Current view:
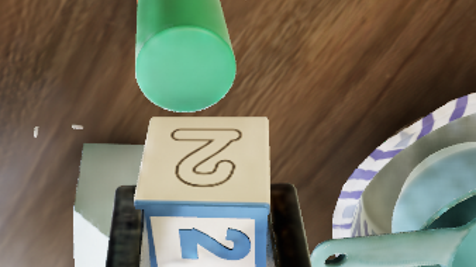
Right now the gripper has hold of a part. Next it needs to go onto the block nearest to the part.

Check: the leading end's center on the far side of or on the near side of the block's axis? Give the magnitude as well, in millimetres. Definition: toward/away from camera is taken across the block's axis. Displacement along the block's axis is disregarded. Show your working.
Leading end at [211, 158], block at [185, 72]
Gap along the axis ≈ 19.6 mm
Pushed straight on, it lands at [205, 119]
Its miss has a component of 49.0 px to the far side
Scale that way ≈ 2.91 px/mm
Offset = 49.0 / 2.91 = 16.8 mm
Final answer: Far side, 16.8 mm
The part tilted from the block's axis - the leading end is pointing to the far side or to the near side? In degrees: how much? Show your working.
Leading end at [211, 158]
30 mm back along its center line: [204, 245]
If it were straight, that would be at [222, 235]
The difference has a component of 9.8 px to the far side
At about 3.15 px/mm, that's 9.8 / 3.15 = 3.1 mm
Its back end leans asin(3.1 / 30) = 6° that way, so its leading end points to the near side
Final answer: Near side, 6°
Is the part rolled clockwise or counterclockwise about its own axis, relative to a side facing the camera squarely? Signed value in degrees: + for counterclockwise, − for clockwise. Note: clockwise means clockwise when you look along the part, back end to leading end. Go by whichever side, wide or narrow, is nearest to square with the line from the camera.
6
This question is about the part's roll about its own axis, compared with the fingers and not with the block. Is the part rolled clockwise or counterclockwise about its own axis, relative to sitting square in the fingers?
Counterclockwise
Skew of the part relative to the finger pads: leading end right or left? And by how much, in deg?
Right, 5°
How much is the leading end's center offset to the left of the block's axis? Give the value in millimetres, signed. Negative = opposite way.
-4.0
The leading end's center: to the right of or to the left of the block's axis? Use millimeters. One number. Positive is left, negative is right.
-4.0
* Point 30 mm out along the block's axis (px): [192, 131]
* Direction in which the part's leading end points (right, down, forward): [0.12, -0.61, 0.78]
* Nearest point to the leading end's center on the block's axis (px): [189, 108]
